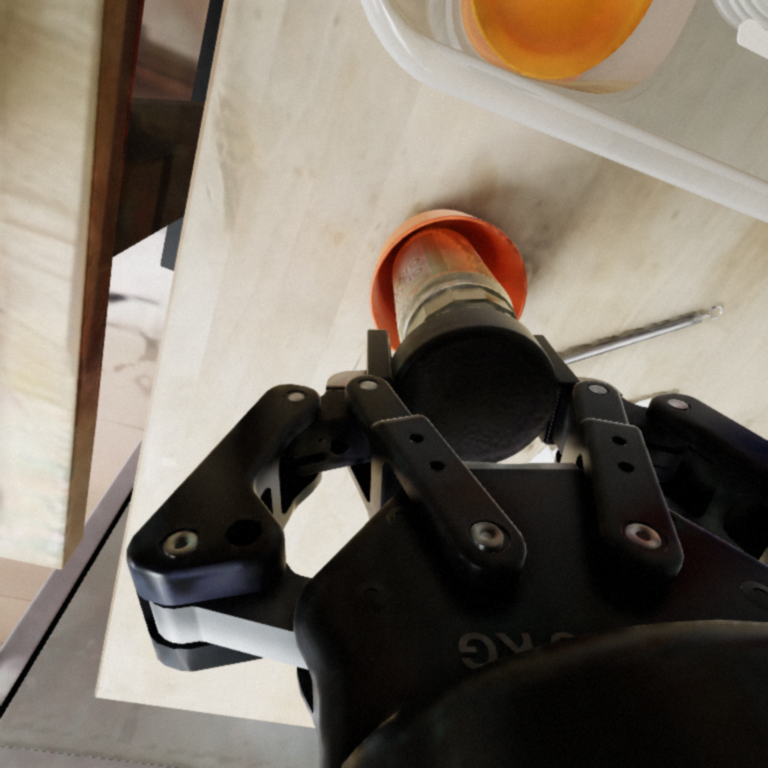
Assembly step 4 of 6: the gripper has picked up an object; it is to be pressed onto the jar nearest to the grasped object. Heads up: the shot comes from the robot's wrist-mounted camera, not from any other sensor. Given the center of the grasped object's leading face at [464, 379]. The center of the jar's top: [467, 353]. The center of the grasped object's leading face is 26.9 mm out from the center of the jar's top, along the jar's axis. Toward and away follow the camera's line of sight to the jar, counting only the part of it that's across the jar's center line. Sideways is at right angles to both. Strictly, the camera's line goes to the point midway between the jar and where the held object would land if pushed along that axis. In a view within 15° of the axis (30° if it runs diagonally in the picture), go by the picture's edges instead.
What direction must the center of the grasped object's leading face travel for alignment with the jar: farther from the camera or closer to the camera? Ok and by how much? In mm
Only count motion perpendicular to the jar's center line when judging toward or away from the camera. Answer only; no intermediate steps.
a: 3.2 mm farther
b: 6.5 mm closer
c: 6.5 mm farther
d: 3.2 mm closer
c
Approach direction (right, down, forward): [-0.04, -0.50, 0.87]
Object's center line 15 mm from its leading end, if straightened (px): [474, 405]
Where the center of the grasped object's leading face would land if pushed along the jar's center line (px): [450, 343]
